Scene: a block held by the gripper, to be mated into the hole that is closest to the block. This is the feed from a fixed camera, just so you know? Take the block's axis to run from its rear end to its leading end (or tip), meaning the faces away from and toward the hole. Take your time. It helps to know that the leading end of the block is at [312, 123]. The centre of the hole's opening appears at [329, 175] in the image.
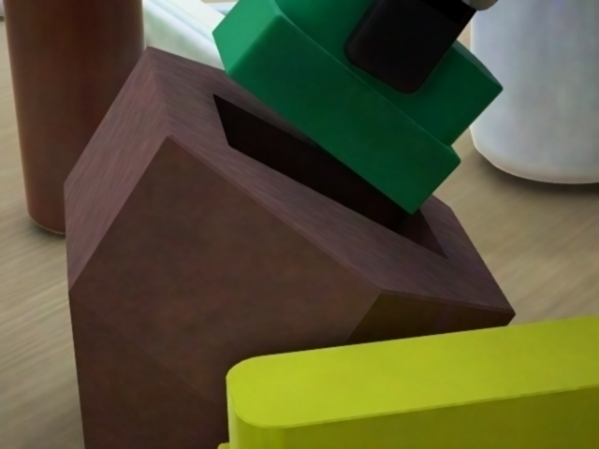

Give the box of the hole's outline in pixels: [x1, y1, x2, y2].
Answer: [212, 92, 448, 260]

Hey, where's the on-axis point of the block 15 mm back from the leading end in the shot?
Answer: [351, 80]

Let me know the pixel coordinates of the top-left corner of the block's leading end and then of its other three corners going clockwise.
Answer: [211, 31], [384, 165], [413, 216], [226, 74]

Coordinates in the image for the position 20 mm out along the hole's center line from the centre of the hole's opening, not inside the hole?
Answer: [373, 111]

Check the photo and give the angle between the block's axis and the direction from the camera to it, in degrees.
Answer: 79.5°

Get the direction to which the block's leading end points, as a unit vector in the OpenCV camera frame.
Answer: [-0.65, 0.72, 0.24]

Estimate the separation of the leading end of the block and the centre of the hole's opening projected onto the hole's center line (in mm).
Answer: 6 mm

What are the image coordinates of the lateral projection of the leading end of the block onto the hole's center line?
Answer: [343, 155]

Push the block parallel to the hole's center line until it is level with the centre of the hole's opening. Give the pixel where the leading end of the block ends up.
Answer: [298, 143]

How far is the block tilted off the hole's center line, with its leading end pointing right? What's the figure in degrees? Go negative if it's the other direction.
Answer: -7.8

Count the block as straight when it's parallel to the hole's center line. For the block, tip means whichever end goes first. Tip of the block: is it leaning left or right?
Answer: Left.

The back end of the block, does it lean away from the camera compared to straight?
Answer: Yes

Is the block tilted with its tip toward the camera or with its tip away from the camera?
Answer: It's tilted 3.3° with its tip toward the camera.

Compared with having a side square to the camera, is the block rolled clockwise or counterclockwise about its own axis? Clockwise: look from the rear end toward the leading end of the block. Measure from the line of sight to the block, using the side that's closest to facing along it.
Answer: counterclockwise

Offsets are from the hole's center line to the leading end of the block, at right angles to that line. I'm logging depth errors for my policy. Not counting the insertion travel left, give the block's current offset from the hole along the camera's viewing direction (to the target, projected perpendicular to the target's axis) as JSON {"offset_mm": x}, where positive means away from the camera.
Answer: {"offset_mm": 9}

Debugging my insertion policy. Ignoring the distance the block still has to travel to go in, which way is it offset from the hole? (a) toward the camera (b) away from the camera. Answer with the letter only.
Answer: b
